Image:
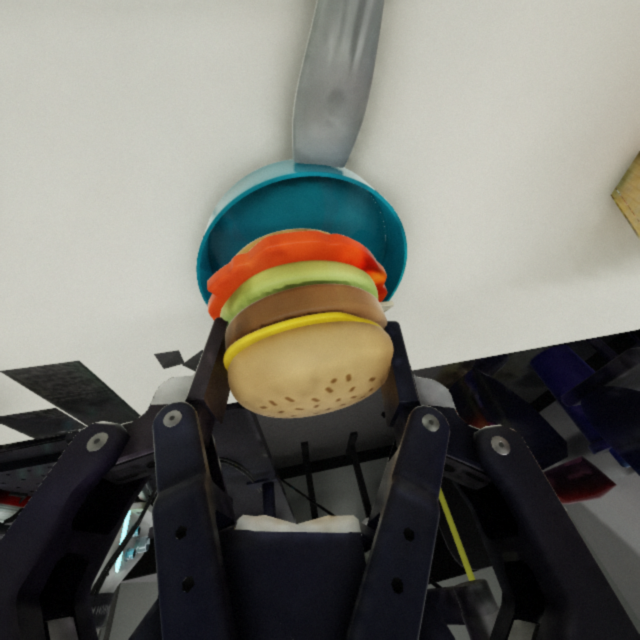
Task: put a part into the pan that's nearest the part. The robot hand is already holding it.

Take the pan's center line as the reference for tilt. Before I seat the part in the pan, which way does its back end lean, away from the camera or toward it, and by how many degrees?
Away from the camera, by 14 degrees.
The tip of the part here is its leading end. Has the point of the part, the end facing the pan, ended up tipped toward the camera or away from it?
Toward the camera
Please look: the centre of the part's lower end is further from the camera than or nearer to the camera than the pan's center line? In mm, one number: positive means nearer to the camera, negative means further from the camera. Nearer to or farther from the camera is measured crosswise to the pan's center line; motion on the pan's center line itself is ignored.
17.4
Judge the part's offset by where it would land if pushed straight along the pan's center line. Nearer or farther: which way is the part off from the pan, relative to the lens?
Nearer
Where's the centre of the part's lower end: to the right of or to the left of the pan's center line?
Left
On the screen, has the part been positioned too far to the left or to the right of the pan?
It has been positioned too far to the left.
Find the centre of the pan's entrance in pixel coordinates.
(308, 282)
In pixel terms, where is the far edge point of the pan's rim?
(320, 341)
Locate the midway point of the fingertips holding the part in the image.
(309, 323)
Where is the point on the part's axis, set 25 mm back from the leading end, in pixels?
(301, 318)
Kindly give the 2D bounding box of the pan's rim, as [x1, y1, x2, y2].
[200, 177, 403, 344]
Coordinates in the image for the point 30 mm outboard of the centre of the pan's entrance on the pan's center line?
(318, 321)
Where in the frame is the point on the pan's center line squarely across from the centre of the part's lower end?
(311, 295)
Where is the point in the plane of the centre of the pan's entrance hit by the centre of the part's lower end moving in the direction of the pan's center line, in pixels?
(289, 259)
